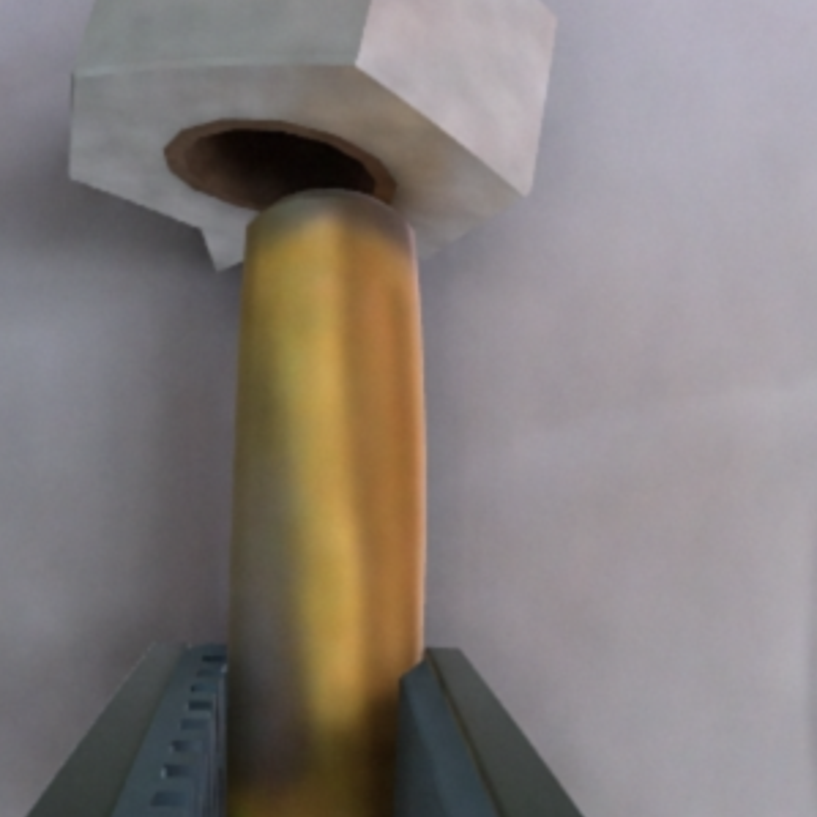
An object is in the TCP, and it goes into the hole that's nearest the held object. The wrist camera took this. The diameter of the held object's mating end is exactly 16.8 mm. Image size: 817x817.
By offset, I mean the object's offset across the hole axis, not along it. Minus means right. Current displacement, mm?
-5.6 mm
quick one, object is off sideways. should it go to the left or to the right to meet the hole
to the left
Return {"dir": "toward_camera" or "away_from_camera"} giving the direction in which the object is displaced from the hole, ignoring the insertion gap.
{"dir": "away_from_camera"}
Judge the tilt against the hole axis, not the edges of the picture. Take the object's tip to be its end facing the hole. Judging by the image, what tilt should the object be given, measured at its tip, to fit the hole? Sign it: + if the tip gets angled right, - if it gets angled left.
7°
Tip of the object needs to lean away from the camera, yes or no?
No
